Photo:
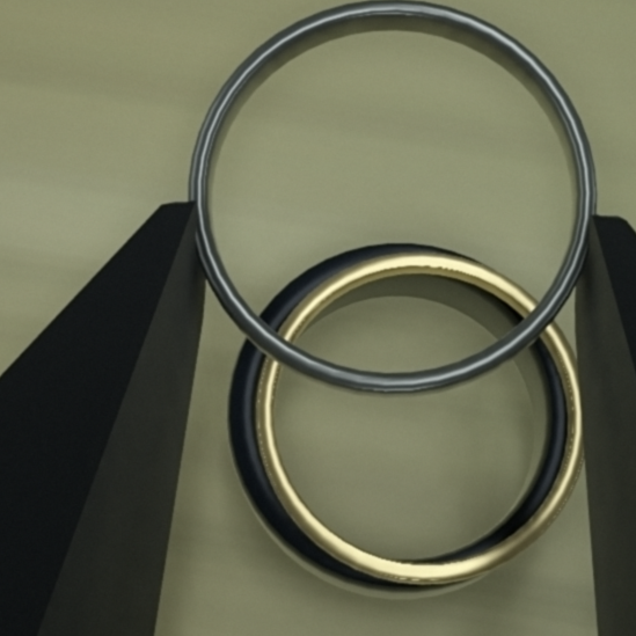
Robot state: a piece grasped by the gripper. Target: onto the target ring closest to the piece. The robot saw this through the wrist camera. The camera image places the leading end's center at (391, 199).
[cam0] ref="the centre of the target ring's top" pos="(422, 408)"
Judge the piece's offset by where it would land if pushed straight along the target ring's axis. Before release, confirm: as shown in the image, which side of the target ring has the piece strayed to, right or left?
Left
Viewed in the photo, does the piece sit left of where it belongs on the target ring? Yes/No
Yes
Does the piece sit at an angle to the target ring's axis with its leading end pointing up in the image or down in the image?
up
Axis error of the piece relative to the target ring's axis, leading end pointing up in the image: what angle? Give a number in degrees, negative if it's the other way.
6
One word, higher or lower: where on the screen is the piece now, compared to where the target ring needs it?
higher
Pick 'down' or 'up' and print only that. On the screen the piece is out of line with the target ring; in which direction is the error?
up
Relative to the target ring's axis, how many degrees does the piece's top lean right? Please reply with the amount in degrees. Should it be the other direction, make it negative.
-1
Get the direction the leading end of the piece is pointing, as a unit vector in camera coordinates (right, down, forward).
[0.03, 0.27, 0.96]
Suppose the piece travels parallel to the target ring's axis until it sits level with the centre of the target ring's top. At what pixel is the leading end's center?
(383, 298)
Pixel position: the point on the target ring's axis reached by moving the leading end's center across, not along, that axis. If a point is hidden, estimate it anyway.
(441, 334)
